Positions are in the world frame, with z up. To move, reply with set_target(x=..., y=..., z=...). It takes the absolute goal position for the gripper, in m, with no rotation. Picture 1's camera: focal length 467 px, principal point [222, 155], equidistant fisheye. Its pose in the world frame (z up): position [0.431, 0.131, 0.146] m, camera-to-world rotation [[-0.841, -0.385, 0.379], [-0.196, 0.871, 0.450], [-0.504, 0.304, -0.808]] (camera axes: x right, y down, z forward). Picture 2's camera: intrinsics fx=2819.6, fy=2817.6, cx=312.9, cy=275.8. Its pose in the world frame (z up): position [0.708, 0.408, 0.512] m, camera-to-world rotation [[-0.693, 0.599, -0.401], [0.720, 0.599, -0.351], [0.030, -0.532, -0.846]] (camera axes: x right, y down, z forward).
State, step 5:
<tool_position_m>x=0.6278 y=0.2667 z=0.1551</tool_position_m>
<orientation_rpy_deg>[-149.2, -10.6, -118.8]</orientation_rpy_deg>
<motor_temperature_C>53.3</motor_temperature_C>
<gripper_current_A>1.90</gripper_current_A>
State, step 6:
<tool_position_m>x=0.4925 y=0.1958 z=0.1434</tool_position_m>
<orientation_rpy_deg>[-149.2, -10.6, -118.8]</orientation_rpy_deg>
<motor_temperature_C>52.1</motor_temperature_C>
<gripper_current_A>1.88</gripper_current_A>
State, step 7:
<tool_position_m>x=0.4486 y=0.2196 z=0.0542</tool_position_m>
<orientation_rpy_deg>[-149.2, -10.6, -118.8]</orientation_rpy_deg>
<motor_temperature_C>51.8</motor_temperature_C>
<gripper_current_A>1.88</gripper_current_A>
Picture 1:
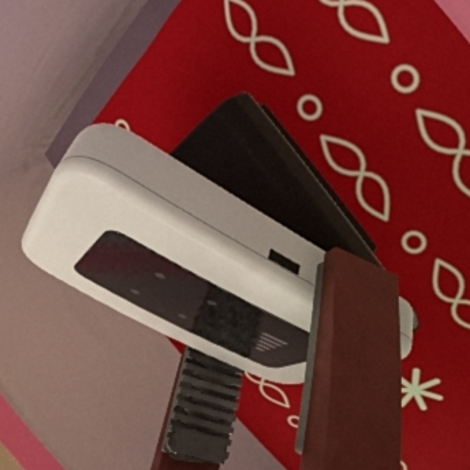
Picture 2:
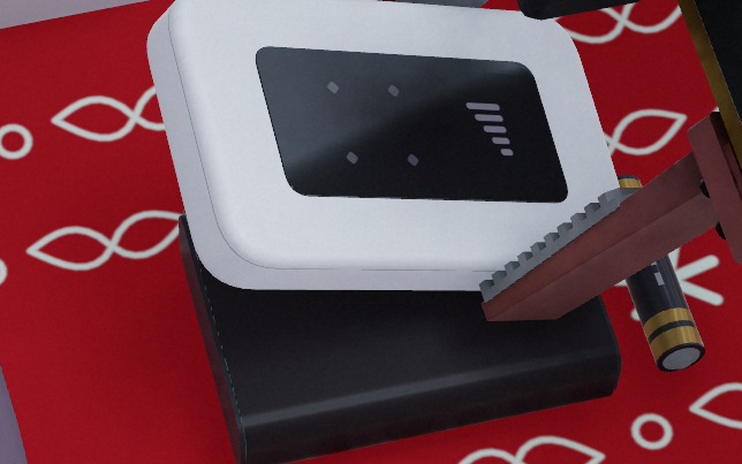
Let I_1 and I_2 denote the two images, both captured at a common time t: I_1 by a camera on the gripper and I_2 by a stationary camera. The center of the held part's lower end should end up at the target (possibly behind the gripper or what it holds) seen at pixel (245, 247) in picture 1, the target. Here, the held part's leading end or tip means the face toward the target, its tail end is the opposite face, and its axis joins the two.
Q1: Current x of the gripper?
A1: 0.4486
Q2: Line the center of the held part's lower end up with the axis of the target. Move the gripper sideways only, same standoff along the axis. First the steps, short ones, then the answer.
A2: Now at x=0.4486 y=0.2196 z=0.0542
Move by x=0.0041 y=0.0112 z=0.0000
x: 0.4486 + 0.0041 = 0.4527
y: 0.2196 + 0.0112 = 0.2308
z: 0.0542 + 0.0000 = 0.0542
Final answer: set_target(x=0.4527, y=0.2308, z=0.0542)
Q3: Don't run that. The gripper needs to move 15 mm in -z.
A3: set_target(x=0.4486, y=0.2196, z=0.0392)
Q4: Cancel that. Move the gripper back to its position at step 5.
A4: set_target(x=0.6278, y=0.2667, z=0.1551)
